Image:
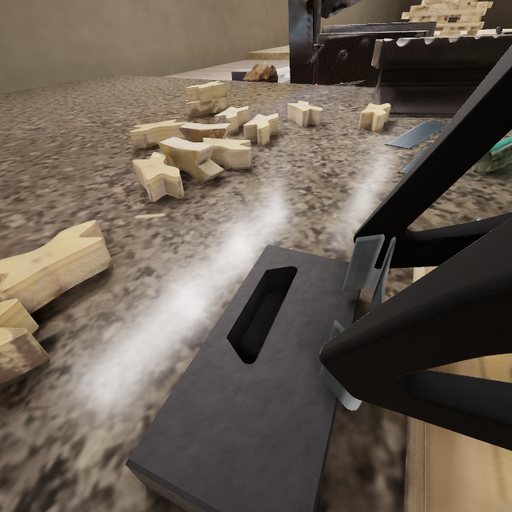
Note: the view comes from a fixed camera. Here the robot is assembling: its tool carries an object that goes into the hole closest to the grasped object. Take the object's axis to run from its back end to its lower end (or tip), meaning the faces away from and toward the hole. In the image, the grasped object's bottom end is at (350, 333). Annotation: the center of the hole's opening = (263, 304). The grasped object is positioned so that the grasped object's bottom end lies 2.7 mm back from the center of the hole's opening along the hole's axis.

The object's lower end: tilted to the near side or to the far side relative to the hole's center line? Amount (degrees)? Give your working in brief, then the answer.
If it were straight, the object would be seen about 39° from end-on
It's seen about 39° from end-on
Its back end leans 39 - 39 = 0°
Answer: 0°
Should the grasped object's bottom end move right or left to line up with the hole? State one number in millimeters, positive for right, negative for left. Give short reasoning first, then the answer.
Lower end at (350, 333), hole at (263, 304)
Gap along the axis ≈ 2.7 mm
Pushed straight in, it lands at (348, 338)
Its miss has a component of 87.7 px right
Scale that way ≈ 3.01 px/mm
Offset = 87.7 / 3.01 = 29.1 mm
Answer: -29.1
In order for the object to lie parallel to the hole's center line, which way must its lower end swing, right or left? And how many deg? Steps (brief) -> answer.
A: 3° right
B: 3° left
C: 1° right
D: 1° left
Lower end at (350, 333)
20 mm back along its center line: (366, 288)
If it were straight, that would be at (362, 287)
The difference has a component of 3.8 px right
At about 3.93 px/mm, that's 3.8 / 3.93 = 1.0 mm
Its back end leans asin(1.0 / 20) = 3° that way, so its lower end points left
Answer: A
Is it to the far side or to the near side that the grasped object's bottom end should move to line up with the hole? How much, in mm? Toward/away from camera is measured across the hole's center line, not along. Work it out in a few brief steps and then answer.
Lower end at (350, 333), hole at (263, 304)
Gap along the axis ≈ 2.7 mm
Pushed straight in, it lands at (348, 338)
Its miss has a component of 22.5 px to the near side
Scale that way ≈ 2.33 px/mm
Offset = 22.5 / 2.33 = 9.7 mm
Answer: 9.7 mm to the far side
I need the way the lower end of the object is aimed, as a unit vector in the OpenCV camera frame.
[-0.01, 0.77, 0.64]
